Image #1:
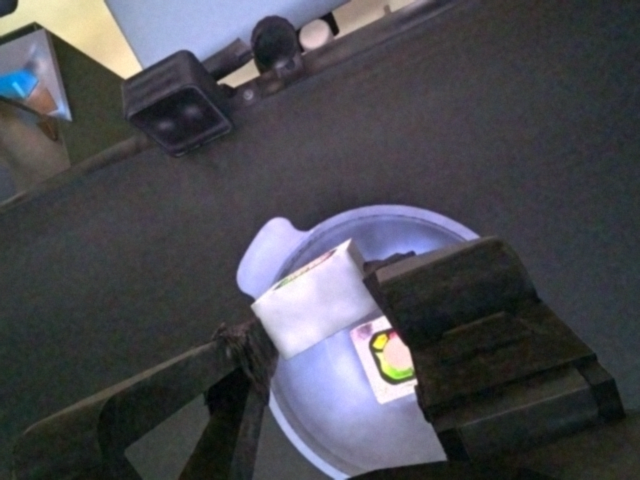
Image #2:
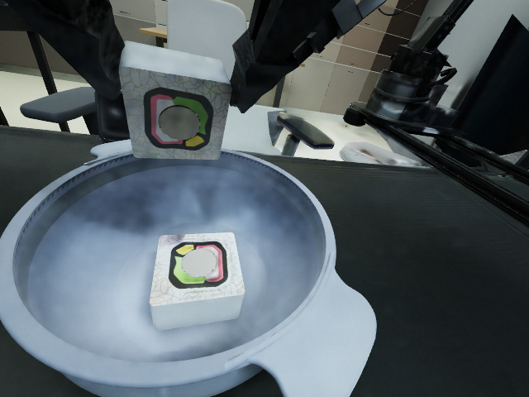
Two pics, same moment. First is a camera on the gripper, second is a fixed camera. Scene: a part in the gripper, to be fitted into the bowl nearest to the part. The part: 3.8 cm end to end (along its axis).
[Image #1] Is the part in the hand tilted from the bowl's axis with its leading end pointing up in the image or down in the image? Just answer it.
Up
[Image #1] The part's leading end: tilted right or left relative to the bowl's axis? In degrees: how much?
Left, 8°
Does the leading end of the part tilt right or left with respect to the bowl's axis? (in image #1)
Left
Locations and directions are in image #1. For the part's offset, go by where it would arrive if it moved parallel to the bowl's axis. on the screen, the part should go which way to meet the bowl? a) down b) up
a
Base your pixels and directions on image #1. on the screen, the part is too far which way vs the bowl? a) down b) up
b
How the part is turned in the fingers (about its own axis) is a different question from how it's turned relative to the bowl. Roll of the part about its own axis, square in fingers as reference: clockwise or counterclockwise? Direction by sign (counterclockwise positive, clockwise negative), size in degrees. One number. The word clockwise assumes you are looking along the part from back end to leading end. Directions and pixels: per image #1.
8
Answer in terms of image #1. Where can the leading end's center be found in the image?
(327, 283)
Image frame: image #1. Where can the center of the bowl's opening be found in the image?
(384, 347)
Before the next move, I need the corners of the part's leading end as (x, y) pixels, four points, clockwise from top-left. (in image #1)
(276, 283), (351, 237), (379, 282), (302, 326)
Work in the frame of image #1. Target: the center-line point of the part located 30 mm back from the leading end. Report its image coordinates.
(317, 301)
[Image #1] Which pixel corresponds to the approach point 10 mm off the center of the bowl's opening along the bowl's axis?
(381, 351)
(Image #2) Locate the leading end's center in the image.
(177, 144)
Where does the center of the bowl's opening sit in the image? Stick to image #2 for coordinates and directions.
(198, 206)
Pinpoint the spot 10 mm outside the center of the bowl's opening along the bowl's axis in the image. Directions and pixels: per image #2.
(198, 187)
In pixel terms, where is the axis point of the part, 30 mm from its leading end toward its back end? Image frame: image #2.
(178, 83)
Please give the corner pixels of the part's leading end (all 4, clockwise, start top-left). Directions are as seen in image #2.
(135, 128), (212, 133), (218, 159), (133, 158)
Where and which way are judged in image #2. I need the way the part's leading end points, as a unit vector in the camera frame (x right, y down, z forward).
[-0.29, 0.63, 0.72]
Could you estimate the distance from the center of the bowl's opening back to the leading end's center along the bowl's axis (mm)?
12.6 mm
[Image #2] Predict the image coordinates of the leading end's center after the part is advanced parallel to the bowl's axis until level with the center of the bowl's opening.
(178, 166)
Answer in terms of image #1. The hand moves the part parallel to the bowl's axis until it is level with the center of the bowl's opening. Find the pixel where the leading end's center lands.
(334, 282)
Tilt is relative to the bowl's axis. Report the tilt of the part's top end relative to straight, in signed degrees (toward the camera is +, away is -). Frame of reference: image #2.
+14°
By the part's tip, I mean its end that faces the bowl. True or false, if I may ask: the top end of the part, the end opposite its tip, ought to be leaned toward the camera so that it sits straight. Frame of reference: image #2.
False
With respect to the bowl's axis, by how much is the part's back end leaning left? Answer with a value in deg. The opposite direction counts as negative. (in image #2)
-3
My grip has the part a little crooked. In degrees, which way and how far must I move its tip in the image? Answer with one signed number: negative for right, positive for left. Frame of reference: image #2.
-3°
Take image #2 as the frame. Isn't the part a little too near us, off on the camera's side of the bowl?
No
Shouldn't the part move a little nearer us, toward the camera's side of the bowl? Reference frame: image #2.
Yes
